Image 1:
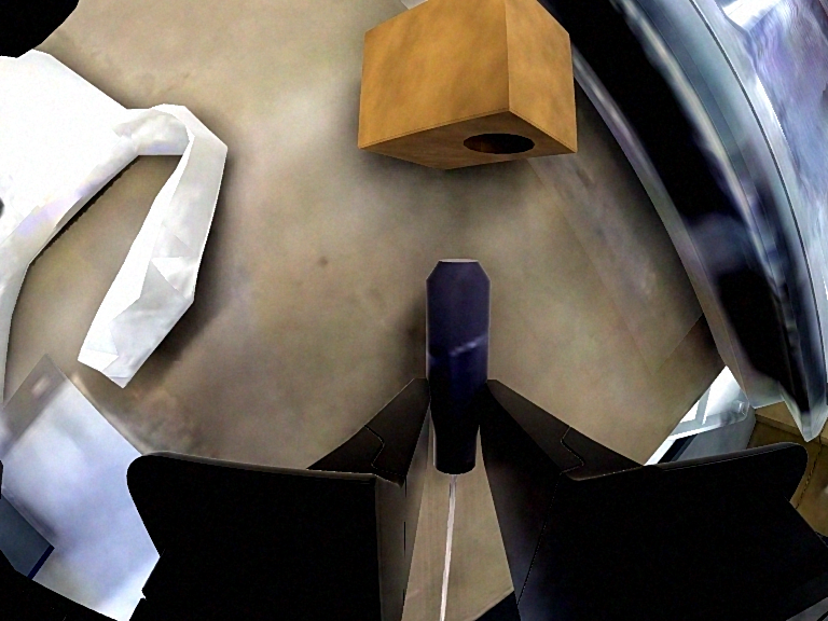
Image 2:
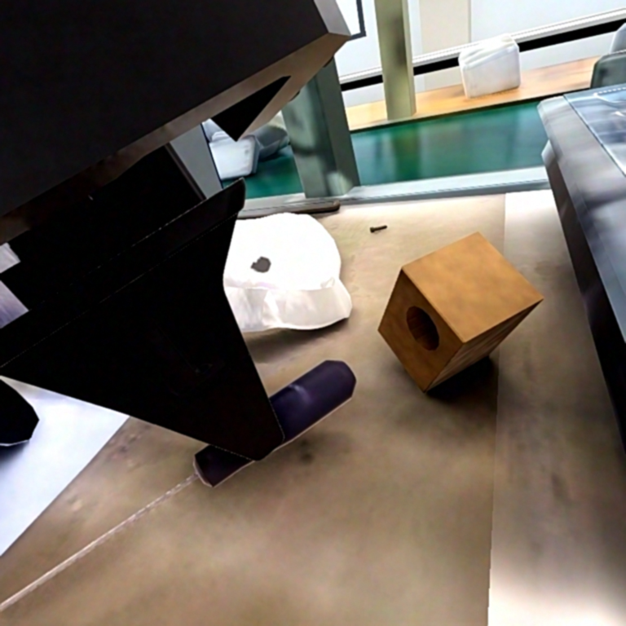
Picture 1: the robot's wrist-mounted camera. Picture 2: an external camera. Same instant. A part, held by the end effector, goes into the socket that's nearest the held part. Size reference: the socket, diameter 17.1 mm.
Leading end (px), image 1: (458, 260)
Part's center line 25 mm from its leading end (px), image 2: (288, 413)
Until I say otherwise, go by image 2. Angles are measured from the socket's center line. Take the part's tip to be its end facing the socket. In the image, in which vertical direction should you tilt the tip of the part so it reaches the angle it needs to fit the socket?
Down
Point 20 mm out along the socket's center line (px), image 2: (374, 353)
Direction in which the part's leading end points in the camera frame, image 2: [0.82, -0.50, 0.29]
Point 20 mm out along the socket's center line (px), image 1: (498, 227)
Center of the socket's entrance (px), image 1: (498, 144)
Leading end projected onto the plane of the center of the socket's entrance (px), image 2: (411, 338)
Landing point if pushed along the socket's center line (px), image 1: (461, 148)
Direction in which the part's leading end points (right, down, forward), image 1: [-0.01, -0.98, -0.21]
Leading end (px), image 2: (348, 372)
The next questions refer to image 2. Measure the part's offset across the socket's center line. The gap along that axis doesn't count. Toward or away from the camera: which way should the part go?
Toward the camera
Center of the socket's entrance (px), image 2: (421, 328)
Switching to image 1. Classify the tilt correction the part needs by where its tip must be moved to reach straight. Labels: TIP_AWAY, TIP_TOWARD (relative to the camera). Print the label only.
TIP_AWAY
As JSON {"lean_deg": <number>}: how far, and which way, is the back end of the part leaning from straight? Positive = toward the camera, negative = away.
{"lean_deg": -6}
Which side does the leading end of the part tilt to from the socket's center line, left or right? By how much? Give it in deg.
1 degree left
